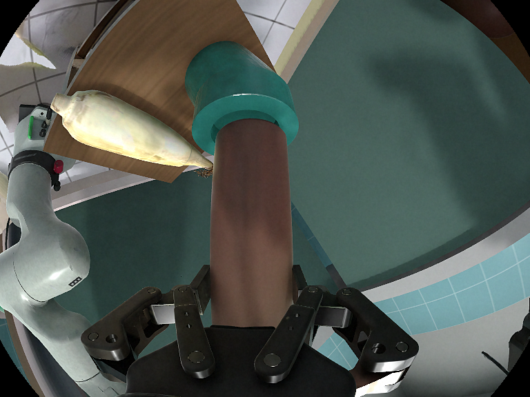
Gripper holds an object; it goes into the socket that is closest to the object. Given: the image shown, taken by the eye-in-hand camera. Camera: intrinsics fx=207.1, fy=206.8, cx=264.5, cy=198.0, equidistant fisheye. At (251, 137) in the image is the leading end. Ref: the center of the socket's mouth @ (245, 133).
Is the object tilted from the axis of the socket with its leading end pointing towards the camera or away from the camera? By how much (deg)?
5° towards
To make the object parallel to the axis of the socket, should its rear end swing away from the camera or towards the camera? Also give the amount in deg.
5° towards
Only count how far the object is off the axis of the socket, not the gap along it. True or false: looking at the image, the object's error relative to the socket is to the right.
True
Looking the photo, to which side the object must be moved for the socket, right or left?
Left
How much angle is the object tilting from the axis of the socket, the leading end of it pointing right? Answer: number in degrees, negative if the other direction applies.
4
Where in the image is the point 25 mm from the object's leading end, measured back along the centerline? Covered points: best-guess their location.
(251, 162)
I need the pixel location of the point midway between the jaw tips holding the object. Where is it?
(252, 274)
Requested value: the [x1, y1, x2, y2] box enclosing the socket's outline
[210, 109, 280, 152]
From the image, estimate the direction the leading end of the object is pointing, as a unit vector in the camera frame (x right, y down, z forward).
[-0.02, -0.97, 0.26]
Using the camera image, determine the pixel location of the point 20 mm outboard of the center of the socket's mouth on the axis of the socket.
(246, 151)
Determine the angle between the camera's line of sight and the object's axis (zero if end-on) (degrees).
58
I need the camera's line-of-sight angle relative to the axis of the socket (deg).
52
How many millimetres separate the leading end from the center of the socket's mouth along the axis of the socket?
5.8 mm
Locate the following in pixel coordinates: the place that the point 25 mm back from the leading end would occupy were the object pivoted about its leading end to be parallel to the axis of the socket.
(253, 161)
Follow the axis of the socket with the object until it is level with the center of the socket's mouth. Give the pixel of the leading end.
(250, 132)
